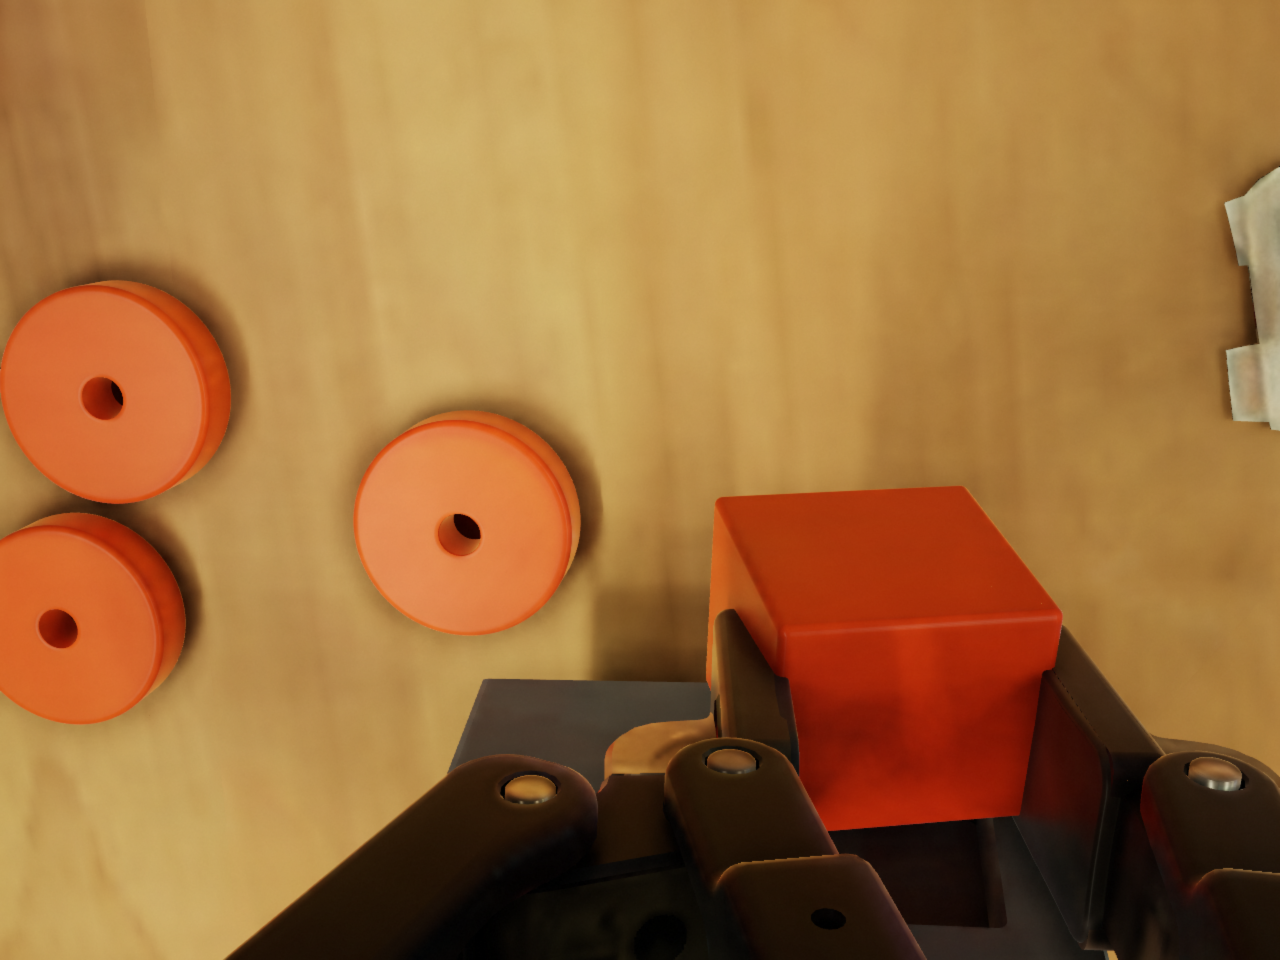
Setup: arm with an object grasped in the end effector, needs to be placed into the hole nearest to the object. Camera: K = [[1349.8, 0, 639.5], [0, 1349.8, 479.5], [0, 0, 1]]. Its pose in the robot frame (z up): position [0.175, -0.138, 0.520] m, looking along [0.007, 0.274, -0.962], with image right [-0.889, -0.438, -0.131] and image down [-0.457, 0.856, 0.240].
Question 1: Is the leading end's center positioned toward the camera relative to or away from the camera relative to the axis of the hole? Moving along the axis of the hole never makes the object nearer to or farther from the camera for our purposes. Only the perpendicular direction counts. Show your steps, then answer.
Leading end at [858, 743], hole at [851, 820]
Gap along the axis ≈ 9.3 mm
Pushed straight in, it lands at [857, 800]
Its miss has a component of 19.9 px away from the camera
Scale that way ≈ 5.09 px/mm
Offset = 19.9 / 5.09 = 3.9 mm
Answer: Away
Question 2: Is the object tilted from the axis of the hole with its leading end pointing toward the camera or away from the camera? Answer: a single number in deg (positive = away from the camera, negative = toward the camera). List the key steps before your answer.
If it were straight, the object would be seen about 53° from end-on
It's seen about 54° from end-on
Its rear end leans 54 - 53 = 1° away from the camera, so its leading end points toward the camera
Answer: -1
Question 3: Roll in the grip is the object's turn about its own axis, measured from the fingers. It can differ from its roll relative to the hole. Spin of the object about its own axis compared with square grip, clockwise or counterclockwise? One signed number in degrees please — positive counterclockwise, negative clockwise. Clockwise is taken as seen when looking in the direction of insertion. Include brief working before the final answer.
Across its leading end, its midline runs from [729, 752] to [984, 733]
Square in the fingers, that would run from [726, 739] to [990, 746]
So it's rolled about 9° counterclockwise
Answer: 9
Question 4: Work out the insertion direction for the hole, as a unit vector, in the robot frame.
[-0.46, 0.86, -0.21]
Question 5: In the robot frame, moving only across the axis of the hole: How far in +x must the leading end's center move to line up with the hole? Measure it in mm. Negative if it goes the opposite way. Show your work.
Move right ≈ -0.8 mm, along [-0.89, -0.46, 0.03]
Move away from the camera ≈ -3.9 mm, along [0.07, -0.20, -0.98]
x: -0.8 × -0.89 + -3.9 × 0.07 = 0.4 mm
Answer: 0.4
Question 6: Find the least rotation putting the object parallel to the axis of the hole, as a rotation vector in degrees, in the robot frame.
[-1, 0, 4]
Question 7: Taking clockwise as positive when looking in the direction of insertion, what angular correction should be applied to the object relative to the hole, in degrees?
15°
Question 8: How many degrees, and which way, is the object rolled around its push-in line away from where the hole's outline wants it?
15° counterclockwise.
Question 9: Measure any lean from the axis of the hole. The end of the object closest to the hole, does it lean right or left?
It leans left.
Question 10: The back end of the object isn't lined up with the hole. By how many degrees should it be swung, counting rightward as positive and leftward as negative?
-5°
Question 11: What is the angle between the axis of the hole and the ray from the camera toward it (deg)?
50 deg
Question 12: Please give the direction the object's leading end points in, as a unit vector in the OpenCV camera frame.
[-0.02, 0.90, 0.43]
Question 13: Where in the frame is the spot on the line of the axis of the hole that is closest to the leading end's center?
[852, 762]
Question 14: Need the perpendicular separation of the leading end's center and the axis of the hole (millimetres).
4.0 mm
